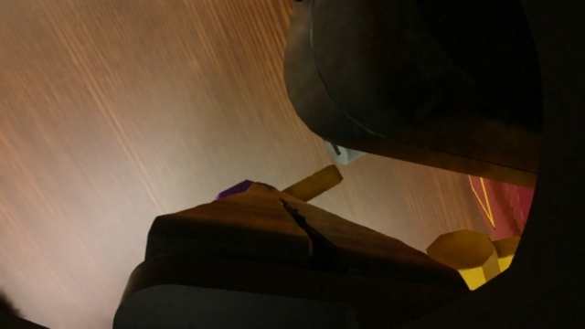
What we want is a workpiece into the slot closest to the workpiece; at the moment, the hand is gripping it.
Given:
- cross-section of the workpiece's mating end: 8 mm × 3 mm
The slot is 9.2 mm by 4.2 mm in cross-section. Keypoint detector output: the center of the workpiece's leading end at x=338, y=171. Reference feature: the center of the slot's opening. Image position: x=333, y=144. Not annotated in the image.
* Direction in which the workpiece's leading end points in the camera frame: [0.80, -0.41, 0.44]
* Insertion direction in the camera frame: [0.86, -0.45, 0.25]
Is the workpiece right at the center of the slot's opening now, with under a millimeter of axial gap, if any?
Yes
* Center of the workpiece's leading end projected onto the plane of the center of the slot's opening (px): x=339, y=171
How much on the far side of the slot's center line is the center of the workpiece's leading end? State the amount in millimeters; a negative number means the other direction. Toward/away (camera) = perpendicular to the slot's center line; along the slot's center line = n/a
7.6
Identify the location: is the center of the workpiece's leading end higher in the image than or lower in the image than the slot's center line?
Lower
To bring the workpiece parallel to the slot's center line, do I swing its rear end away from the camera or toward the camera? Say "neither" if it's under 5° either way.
Away
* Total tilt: 12°
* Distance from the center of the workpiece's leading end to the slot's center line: 12.6 mm
